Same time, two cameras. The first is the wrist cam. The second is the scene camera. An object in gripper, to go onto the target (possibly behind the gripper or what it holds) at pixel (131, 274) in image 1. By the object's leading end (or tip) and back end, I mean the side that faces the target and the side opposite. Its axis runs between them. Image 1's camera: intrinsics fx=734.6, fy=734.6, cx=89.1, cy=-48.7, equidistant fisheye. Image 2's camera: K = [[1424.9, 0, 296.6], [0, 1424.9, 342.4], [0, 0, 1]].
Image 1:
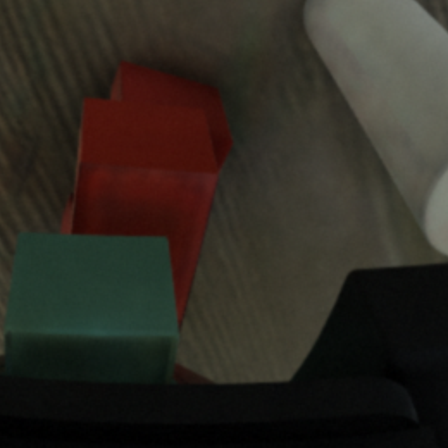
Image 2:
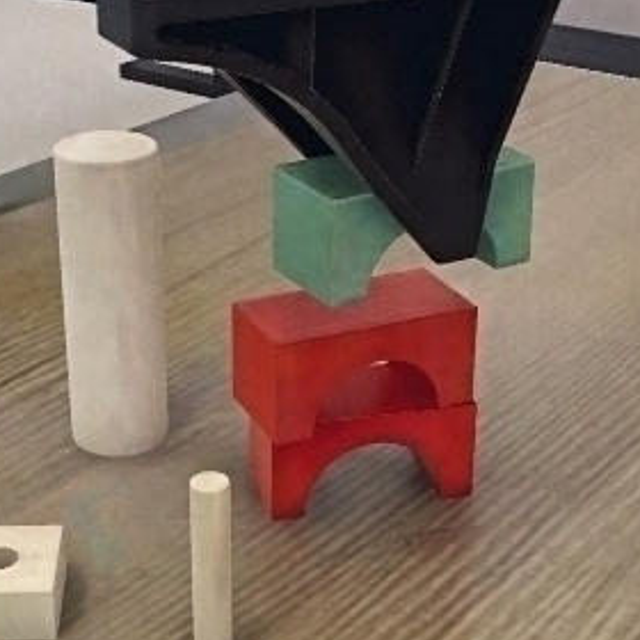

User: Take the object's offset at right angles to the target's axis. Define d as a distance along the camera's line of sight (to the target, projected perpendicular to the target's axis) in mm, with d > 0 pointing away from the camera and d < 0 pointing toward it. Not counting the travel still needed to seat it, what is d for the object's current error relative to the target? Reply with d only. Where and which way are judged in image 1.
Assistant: 7.6

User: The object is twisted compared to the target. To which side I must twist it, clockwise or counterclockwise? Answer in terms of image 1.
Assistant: Clockwise

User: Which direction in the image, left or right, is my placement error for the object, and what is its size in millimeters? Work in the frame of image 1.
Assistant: Left, 9.6 mm
